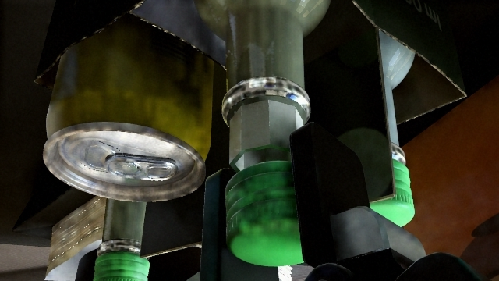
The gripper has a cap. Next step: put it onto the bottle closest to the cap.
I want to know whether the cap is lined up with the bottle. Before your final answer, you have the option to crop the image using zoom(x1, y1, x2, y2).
zoom(200, 81, 400, 281)
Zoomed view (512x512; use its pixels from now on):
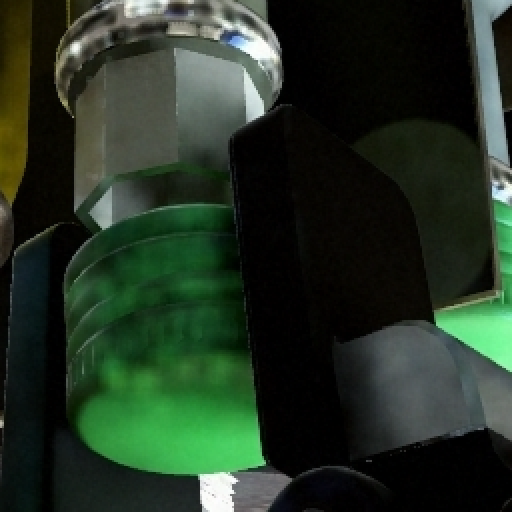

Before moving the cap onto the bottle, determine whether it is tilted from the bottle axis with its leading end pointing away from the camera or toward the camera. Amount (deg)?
away, 6°

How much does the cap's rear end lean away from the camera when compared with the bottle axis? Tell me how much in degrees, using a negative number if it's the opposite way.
-6

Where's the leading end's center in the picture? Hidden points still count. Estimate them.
(191, 268)

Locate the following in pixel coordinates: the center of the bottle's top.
(174, 214)

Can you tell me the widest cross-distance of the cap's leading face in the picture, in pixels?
253 px

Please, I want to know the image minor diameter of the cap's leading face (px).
137 px

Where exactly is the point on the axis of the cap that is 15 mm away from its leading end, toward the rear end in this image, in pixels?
(200, 402)

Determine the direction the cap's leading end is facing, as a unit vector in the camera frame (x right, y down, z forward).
[-0.02, -0.79, 0.61]

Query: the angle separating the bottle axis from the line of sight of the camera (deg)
61°

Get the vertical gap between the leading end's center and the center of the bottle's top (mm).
7 mm

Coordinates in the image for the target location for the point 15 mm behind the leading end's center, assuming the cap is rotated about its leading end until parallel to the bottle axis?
(197, 409)

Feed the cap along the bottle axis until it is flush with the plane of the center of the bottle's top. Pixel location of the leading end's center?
(189, 206)
